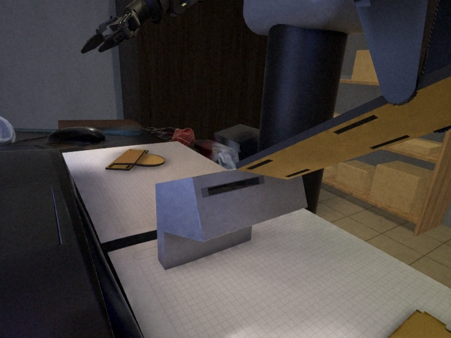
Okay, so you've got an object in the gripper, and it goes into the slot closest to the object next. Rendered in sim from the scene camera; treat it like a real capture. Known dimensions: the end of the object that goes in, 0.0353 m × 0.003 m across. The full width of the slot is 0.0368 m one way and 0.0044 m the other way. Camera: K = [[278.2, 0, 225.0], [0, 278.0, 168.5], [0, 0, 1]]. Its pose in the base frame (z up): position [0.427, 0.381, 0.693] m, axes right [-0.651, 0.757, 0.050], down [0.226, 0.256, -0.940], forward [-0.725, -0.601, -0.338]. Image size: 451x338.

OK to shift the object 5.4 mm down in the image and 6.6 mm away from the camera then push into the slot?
Not yet. Swing the object's rear end 10.1° down in the image and 9.2° toward the camera, pivoting on its leading end. Twist it 15.7° counterclockwise, as seen from its rear end. Then make that move, and guide it straight in.
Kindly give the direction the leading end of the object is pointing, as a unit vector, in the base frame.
[-0.06, -0.84, -0.54]
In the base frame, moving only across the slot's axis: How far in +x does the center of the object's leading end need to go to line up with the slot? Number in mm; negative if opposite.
-5.3
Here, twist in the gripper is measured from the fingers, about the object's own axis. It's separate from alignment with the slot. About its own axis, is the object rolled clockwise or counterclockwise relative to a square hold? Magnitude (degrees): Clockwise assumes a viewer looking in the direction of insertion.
0.6° clockwise
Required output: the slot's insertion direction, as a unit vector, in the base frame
[-0.25, -0.88, -0.41]
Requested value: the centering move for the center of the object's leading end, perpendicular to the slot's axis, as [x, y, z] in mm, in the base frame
[-5.3, 4.0, -5.4]
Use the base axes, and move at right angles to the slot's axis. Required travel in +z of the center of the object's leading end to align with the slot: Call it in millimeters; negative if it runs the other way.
-5.4
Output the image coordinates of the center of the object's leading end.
(263,172)
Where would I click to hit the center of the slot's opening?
(235,185)
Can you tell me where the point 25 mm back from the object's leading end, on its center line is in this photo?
(307,155)
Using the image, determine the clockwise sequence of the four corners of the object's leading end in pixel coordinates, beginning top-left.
(234,163), (286,174), (287,179), (235,169)
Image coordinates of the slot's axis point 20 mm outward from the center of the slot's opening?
(256,183)
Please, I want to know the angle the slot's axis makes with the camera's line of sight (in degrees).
33.8
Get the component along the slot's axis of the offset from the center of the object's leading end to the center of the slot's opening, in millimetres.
34.9
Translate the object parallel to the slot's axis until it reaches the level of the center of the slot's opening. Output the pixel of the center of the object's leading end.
(224,177)
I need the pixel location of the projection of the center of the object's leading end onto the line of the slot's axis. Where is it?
(275,182)
